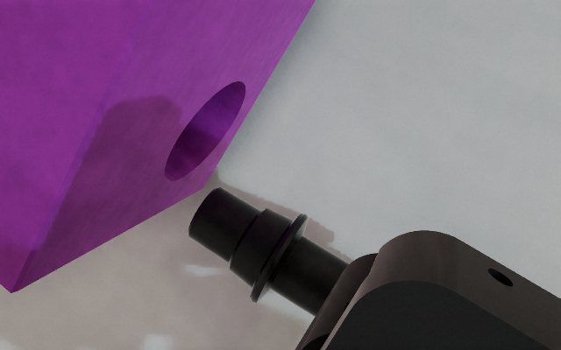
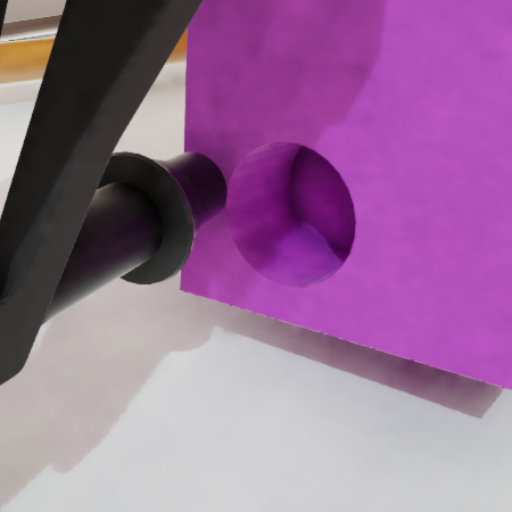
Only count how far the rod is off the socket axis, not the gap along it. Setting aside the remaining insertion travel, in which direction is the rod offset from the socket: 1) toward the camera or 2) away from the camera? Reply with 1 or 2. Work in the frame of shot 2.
2

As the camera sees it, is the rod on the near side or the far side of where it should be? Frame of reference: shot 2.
the far side

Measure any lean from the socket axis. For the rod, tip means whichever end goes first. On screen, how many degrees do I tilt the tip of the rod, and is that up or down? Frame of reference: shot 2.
6°, down

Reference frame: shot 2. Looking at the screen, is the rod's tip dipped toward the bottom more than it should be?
No

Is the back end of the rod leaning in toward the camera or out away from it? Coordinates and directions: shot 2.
toward

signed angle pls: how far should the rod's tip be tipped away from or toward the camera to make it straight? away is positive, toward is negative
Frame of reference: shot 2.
-3°

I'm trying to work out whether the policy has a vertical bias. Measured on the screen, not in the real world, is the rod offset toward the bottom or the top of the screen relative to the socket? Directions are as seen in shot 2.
Top
